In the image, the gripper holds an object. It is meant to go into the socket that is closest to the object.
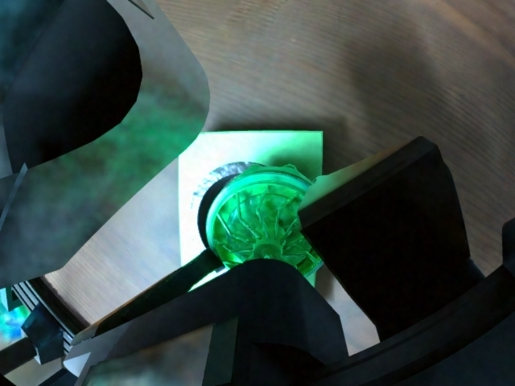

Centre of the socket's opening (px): (243, 224)
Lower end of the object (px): (272, 213)
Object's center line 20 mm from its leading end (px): (269, 234)
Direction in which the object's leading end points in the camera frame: [0.11, -0.35, 0.93]
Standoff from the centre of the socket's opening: 7 mm
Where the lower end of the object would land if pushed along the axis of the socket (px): (275, 210)
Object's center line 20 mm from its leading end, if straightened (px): (263, 222)
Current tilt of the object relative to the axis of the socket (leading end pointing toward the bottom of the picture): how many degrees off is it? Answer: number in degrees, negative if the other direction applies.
-15
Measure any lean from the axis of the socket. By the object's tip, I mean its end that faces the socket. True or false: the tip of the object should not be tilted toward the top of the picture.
True
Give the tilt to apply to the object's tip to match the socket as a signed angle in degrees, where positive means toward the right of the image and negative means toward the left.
+7°
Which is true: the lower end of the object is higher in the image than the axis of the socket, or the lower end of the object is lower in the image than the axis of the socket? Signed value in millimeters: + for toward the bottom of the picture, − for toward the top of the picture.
-8
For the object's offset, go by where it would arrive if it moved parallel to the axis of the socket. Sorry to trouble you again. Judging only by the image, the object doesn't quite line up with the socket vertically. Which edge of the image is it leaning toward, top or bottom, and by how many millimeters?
Top, 8 mm
